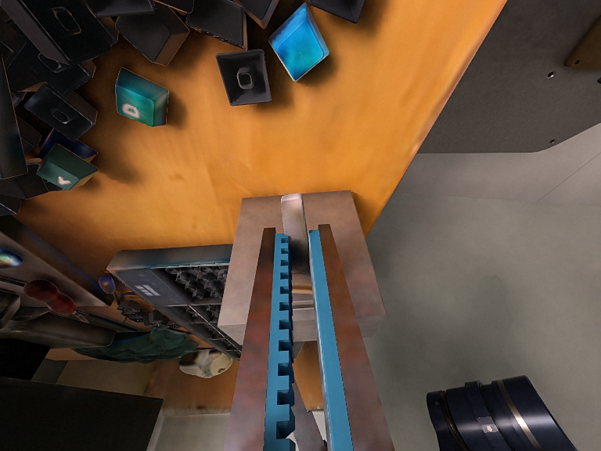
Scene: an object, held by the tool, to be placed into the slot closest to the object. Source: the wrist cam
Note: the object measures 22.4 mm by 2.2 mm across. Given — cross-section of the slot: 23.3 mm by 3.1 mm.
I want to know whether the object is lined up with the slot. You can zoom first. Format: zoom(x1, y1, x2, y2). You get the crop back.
zoom(180, 150, 370, 340)
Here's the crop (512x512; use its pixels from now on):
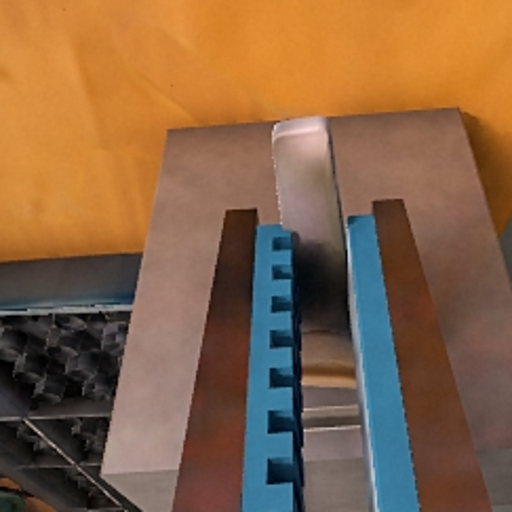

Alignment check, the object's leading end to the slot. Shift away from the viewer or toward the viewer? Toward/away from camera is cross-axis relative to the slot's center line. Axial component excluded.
Toward

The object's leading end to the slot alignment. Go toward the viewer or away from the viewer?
Toward

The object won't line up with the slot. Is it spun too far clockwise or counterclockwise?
It's spun 6° too far clockwise.

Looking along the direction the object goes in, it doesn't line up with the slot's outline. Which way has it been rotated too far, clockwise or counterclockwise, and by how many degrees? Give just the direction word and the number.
clockwise 6

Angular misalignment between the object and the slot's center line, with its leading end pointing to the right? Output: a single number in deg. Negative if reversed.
-1

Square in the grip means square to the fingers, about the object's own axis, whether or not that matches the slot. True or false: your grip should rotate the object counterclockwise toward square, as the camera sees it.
True

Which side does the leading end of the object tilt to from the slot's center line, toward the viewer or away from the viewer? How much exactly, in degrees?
1° away

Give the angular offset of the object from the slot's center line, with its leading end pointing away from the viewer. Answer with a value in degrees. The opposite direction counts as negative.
1

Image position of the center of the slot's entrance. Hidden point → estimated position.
(334, 417)

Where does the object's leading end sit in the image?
(332, 382)

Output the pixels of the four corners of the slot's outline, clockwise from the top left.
(265, 413), (402, 404), (405, 422), (264, 431)

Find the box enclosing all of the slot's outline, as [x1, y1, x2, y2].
[264, 404, 405, 431]

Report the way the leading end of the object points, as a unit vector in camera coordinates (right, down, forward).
[0.05, 0.63, 0.77]

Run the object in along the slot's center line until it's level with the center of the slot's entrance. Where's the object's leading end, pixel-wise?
(332, 386)
